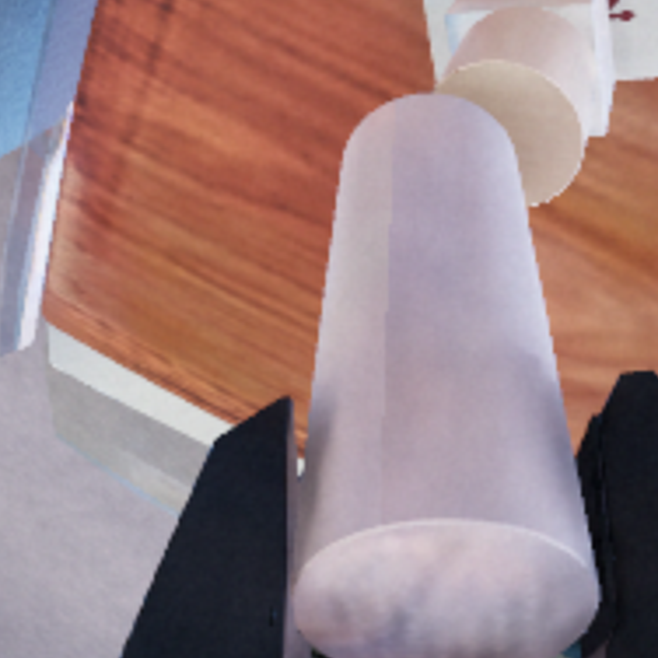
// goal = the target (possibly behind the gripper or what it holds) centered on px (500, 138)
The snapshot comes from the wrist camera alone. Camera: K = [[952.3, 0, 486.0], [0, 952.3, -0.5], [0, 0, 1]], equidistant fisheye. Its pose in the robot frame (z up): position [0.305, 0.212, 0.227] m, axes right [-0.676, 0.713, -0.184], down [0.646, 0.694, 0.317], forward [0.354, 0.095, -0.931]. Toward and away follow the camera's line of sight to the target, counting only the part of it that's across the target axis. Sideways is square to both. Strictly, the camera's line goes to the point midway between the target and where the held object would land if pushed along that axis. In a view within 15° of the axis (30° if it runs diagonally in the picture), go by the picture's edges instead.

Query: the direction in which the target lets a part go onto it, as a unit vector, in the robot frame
[0.00, 0.00, -1.00]
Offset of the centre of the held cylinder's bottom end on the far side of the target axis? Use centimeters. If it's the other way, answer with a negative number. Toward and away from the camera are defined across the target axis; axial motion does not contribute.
0.64
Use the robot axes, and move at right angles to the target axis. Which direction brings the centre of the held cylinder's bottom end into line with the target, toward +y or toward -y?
+y
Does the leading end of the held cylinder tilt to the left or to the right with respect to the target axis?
left
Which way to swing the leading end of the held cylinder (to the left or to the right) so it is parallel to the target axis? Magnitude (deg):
14° right
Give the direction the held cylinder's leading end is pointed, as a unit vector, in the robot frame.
[0.16, -0.19, -0.97]
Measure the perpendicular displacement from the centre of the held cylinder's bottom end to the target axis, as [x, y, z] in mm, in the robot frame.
[-9.4, 6.0, 0.0]
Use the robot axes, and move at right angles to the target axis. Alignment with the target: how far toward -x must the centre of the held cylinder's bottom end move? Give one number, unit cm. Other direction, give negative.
0.94
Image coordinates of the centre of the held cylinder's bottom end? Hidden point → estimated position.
[429, 170]
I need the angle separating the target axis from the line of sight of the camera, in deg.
29
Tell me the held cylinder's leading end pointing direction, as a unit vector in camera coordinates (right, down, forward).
[-0.07, -0.33, 0.94]
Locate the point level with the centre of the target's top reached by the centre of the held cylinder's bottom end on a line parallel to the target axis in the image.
[441, 146]
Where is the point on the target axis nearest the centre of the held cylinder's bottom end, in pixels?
[491, 162]
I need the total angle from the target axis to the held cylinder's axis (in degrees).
14
